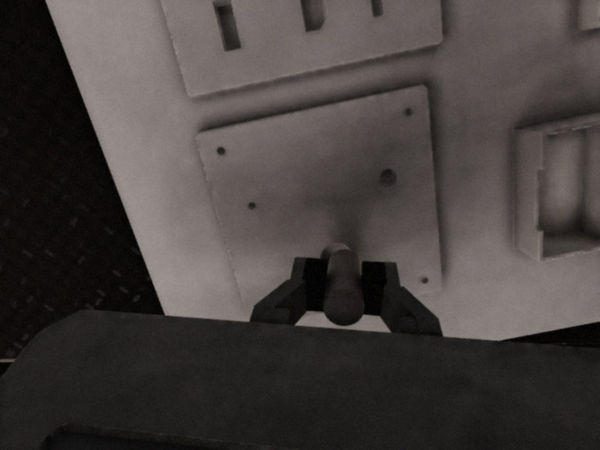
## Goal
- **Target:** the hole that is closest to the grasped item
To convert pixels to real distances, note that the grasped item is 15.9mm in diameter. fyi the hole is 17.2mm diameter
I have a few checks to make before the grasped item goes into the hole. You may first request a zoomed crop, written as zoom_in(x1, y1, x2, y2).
zoom_in(290, 210, 430, 350)
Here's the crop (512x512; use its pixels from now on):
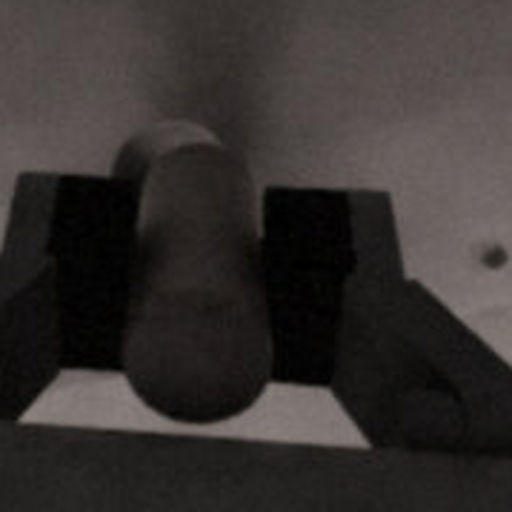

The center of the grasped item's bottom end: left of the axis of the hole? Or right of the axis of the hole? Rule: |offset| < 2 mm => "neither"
right

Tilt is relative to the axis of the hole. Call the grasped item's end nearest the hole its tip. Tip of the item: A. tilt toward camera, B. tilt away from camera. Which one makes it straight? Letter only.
A

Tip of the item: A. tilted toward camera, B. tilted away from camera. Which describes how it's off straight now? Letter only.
B

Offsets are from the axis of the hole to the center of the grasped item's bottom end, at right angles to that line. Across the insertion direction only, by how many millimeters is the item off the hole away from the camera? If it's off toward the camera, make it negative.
+2 mm

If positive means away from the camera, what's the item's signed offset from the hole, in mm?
+2 mm

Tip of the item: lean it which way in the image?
Left

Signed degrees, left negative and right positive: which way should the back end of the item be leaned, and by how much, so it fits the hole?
+7°
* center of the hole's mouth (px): [171, 176]
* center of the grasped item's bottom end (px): [199, 195]
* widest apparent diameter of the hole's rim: 118 px
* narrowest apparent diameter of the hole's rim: 107 px
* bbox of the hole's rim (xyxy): [112, 121, 230, 229]
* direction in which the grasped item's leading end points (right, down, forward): [0.12, -0.25, 0.96]
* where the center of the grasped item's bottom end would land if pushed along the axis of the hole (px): [193, 179]
